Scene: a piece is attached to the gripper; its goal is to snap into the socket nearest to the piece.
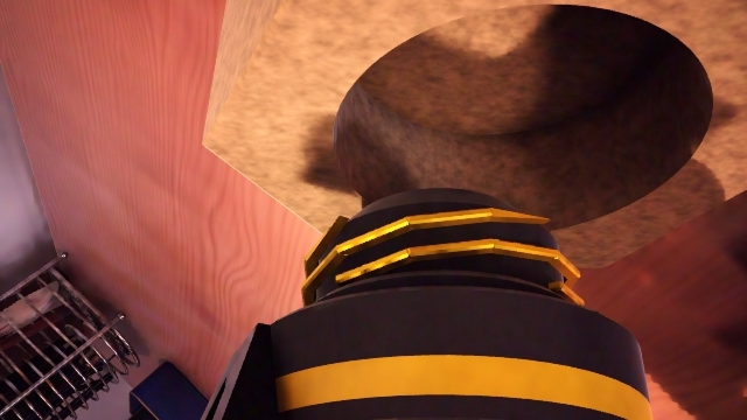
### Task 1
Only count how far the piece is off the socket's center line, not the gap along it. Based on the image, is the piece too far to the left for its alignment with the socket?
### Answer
Yes

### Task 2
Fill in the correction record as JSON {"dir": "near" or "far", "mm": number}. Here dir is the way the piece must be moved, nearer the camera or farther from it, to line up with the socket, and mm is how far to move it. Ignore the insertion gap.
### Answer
{"dir": "near", "mm": 9.6}
